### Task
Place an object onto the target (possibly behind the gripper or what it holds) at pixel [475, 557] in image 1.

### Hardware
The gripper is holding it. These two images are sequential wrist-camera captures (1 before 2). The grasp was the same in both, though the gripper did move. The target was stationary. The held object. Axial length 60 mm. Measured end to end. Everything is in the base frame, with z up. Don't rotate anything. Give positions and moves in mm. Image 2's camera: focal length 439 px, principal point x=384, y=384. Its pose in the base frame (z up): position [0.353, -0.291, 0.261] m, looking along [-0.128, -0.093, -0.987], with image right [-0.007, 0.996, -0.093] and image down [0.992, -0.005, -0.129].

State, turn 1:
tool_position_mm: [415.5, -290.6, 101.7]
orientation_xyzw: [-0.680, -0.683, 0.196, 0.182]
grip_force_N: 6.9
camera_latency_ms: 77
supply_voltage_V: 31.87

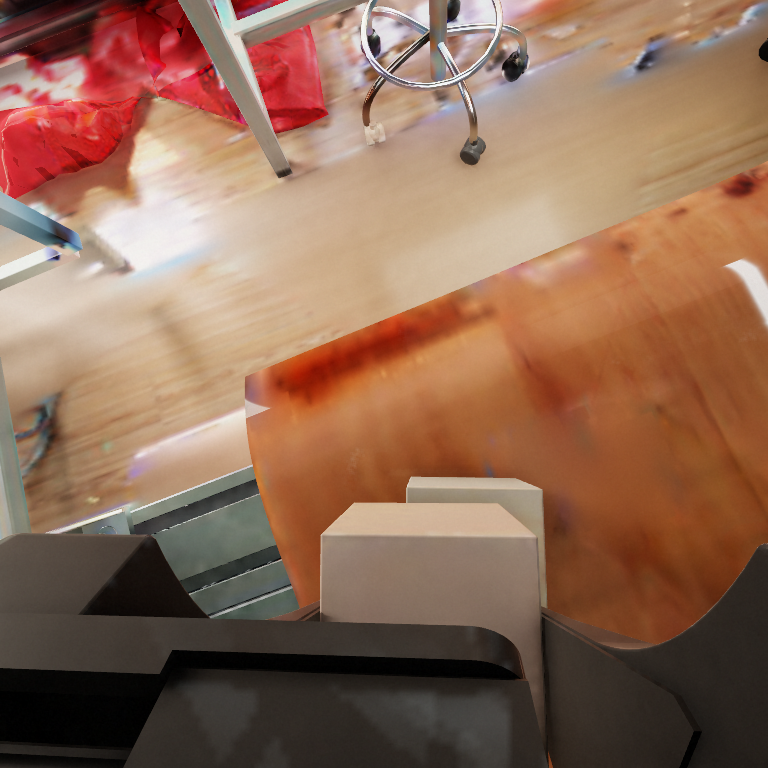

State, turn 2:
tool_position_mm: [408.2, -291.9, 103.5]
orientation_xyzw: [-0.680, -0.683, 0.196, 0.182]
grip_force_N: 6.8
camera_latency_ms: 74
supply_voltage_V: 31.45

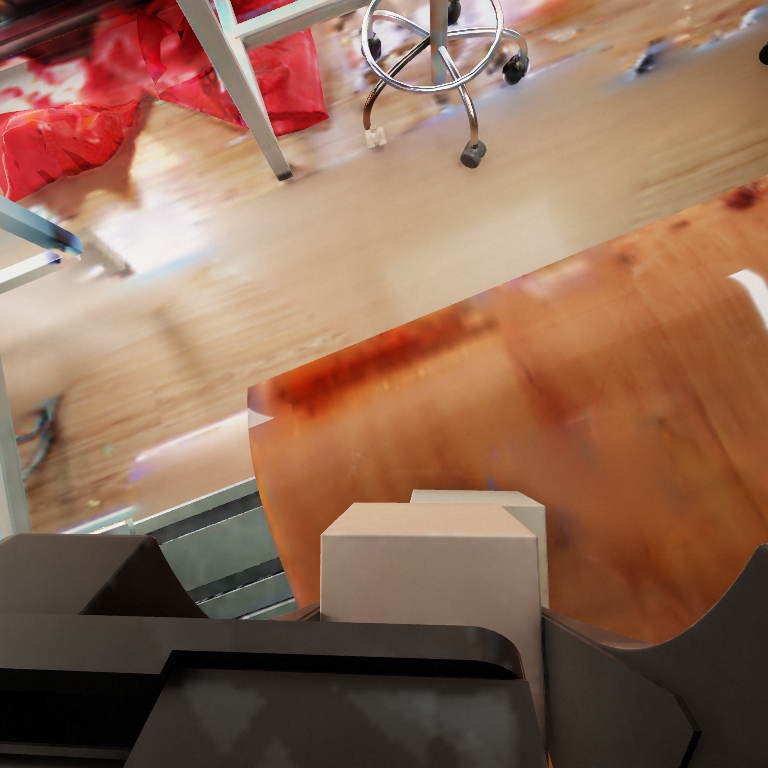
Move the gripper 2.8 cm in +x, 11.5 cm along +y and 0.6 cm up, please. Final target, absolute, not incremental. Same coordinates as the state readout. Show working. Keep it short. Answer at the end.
Now at [408.2, -291.9, 103.5]
Move by [28.0, 115.0, 6.0]
x: 408.2 + 28.0 = 436.2
y: -291.9 + 115.0 = -176.9
z: 103.5 + 6.0 = 109.5
=> [436.2, -176.9, 109.5]
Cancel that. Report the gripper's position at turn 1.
[415.5, -290.6, 101.7]
